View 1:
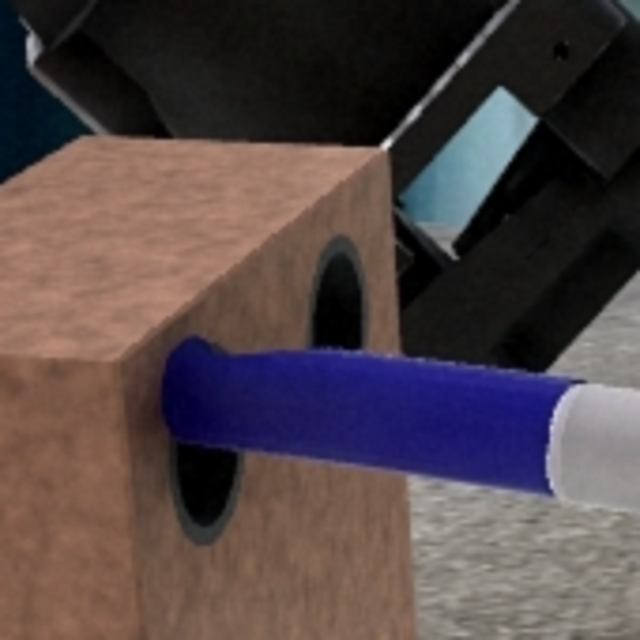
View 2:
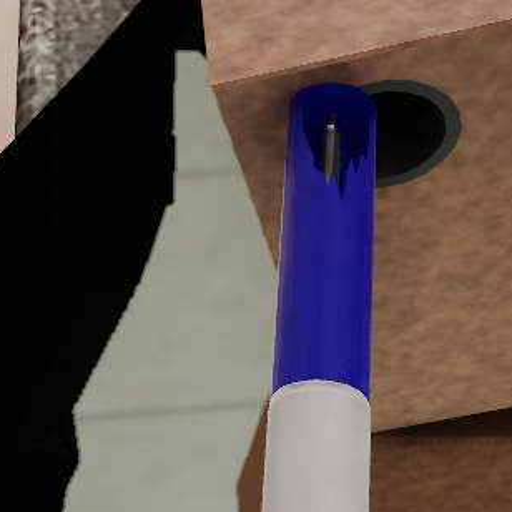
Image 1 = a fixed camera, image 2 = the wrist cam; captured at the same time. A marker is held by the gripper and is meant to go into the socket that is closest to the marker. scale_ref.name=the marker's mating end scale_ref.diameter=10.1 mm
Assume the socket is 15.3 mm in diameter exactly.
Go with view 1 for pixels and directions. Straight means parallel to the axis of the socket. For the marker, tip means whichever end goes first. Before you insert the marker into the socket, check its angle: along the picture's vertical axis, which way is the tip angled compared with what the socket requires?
Up
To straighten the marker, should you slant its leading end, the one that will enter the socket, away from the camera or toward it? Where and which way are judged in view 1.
toward
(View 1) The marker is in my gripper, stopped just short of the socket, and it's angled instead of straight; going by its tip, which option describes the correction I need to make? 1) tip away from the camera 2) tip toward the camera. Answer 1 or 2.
2
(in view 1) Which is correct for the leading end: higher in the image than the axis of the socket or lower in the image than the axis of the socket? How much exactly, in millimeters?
5.2 mm higher
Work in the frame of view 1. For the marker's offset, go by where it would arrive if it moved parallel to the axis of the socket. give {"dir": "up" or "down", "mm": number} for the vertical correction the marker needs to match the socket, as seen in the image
{"dir": "down", "mm": 5.2}
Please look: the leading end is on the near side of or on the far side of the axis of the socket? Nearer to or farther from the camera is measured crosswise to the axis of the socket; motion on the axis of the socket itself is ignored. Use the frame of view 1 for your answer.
near side
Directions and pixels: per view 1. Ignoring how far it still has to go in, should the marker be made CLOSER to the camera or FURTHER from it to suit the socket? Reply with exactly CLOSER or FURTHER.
FURTHER
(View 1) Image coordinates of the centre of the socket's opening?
(208, 445)
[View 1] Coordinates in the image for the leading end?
(190, 387)
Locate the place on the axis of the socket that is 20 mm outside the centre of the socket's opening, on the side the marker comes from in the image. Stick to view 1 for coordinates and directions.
(411, 459)
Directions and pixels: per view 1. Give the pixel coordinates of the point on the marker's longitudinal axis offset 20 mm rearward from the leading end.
(385, 412)
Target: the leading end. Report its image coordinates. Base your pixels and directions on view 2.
(332, 110)
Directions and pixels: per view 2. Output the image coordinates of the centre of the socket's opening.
(382, 137)
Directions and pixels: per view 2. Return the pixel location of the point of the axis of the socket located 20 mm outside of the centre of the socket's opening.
(408, 271)
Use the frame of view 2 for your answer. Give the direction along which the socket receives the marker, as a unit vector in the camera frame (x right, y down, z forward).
[-0.10, -0.86, 0.50]
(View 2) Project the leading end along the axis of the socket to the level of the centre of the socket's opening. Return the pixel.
(331, 104)
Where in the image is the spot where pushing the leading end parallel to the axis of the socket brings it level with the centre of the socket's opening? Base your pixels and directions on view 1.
(180, 386)
